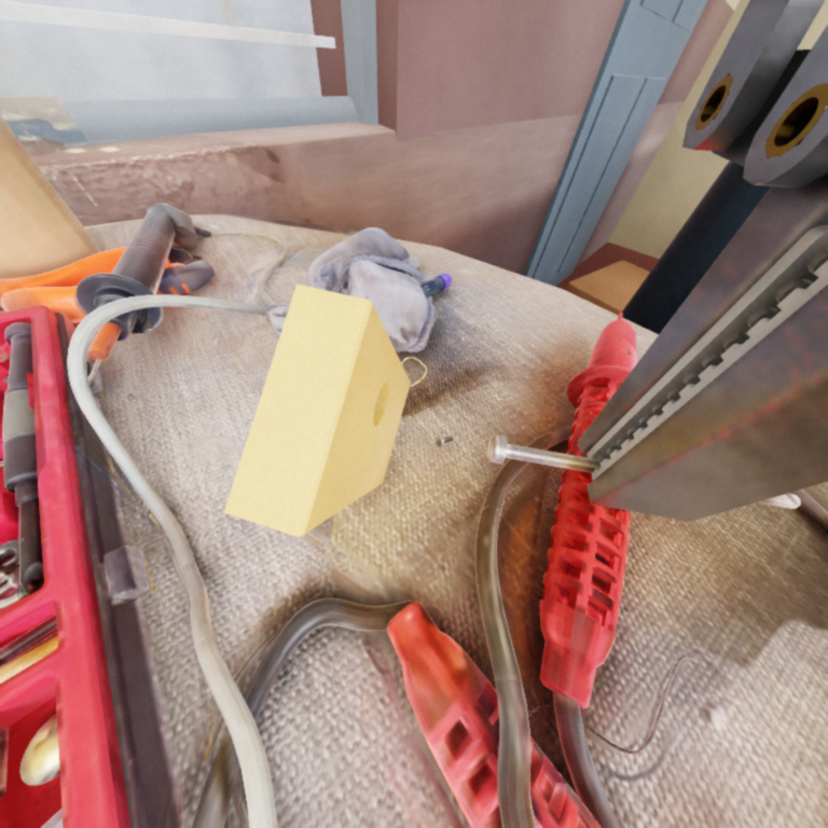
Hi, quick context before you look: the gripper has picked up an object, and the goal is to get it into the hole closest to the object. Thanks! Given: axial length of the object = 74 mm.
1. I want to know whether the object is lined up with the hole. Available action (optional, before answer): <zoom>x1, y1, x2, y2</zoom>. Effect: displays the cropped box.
<zoom>290, 180, 670, 560</zoom>
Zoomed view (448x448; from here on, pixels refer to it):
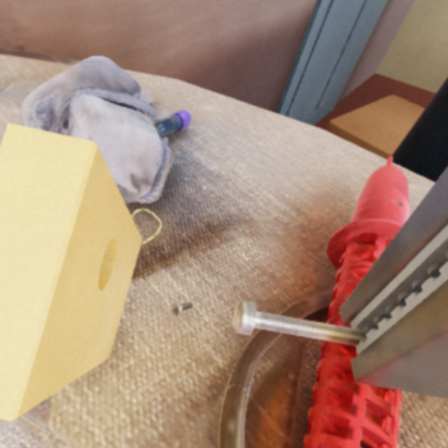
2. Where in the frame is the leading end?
(235, 315)
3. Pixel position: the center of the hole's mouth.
(108, 264)
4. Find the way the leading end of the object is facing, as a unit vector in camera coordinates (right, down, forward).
[-0.98, -0.17, 0.06]
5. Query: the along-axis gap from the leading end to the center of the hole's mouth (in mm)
30.8
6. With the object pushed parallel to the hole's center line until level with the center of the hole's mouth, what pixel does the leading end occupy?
(100, 279)
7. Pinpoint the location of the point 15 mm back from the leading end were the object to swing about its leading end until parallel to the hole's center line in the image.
(305, 334)
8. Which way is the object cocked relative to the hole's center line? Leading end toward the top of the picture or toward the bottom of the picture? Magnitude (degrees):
5° down
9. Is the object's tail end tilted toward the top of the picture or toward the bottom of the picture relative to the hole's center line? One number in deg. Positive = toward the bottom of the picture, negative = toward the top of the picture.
-5
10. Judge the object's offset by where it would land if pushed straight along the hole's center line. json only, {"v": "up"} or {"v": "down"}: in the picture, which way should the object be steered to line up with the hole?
{"v": "up"}
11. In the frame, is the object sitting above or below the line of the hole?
Below
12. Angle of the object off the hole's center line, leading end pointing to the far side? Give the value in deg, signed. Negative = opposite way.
-3
